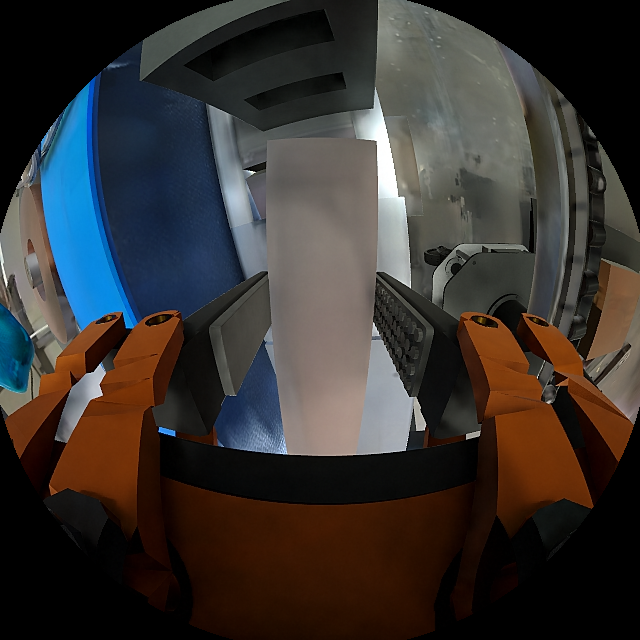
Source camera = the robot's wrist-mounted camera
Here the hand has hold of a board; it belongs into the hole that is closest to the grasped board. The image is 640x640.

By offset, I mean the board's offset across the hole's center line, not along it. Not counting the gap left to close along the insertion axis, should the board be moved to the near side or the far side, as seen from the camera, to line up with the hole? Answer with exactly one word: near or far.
far
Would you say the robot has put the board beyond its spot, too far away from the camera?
No
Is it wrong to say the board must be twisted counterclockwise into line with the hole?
No
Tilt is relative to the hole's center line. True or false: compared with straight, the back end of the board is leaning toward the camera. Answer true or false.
true
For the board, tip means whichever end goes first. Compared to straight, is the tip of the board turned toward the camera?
No
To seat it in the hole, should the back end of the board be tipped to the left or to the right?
right
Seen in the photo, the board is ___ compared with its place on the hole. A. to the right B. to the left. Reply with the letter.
A
